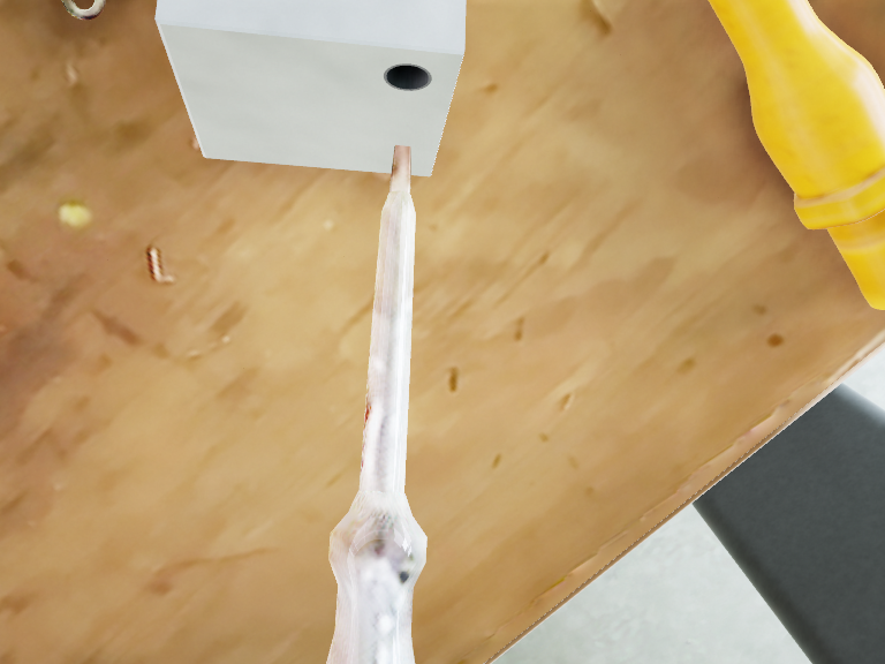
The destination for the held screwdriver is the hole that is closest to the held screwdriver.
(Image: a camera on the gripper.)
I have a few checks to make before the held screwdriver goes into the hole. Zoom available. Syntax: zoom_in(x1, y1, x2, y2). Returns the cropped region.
zoom_in(270, 50, 610, 390)
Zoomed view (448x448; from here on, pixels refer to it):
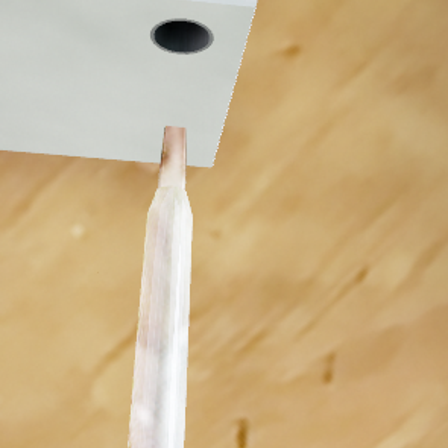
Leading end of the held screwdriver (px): (175, 127)
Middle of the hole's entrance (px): (181, 37)
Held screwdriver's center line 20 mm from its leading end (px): (165, 283)
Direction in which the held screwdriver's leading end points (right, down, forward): [0.04, -0.97, 0.24]
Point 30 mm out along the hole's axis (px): (171, 276)
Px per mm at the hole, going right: 8.4
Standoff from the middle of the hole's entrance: 9.0 mm
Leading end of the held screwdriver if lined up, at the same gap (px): (178, 105)
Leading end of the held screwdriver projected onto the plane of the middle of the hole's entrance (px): (178, 61)
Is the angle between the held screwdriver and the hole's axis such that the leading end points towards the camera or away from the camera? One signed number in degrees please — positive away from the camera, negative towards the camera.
0.0
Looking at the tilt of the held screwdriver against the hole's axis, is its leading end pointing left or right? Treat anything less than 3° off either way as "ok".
ok
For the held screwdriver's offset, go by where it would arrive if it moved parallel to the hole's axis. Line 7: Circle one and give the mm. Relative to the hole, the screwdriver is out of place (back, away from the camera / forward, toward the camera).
Back, away from the camera, 5.5 mm
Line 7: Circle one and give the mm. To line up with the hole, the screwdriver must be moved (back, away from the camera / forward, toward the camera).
Forward, toward the camera, 5.5 mm
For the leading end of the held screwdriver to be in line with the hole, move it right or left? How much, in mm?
0.3 mm right
